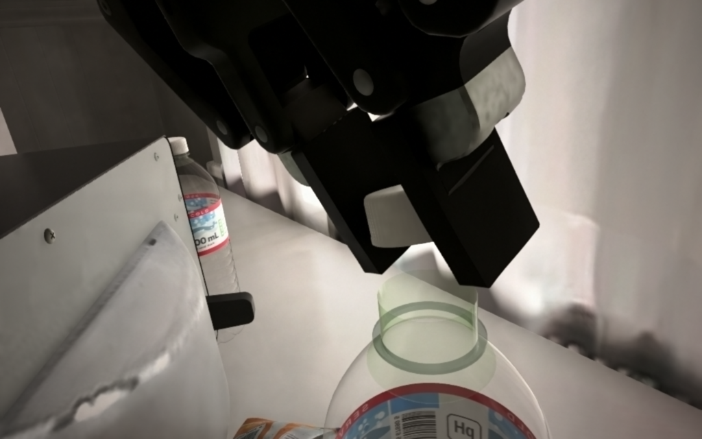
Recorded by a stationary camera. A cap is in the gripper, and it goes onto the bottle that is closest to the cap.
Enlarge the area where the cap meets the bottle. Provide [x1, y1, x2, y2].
[280, 120, 550, 390]
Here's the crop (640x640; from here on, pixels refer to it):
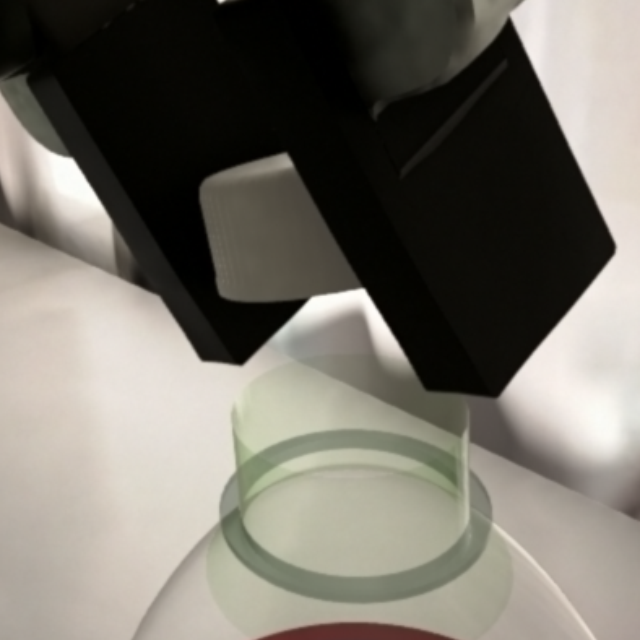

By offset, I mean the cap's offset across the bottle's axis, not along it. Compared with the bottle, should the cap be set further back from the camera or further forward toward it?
Further forward

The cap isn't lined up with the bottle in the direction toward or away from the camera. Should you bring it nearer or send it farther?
Nearer

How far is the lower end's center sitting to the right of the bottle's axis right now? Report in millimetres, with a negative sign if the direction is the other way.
1

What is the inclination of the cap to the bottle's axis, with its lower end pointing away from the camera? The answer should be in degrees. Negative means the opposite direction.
-13

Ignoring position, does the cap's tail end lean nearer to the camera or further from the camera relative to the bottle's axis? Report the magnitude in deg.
13 deg further

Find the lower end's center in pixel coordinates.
(356, 261)

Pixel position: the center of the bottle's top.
(352, 499)

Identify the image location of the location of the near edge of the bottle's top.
(354, 593)

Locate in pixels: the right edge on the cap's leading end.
(500, 232)

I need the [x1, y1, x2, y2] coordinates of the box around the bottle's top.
[218, 427, 490, 591]

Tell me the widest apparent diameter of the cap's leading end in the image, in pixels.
288

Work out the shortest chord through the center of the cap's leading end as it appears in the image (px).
49

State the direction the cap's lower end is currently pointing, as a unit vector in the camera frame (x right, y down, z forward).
[0.23, 0.97, 0.11]

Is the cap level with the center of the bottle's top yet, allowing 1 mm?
No

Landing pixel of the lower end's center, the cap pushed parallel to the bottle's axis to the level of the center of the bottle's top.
(364, 489)
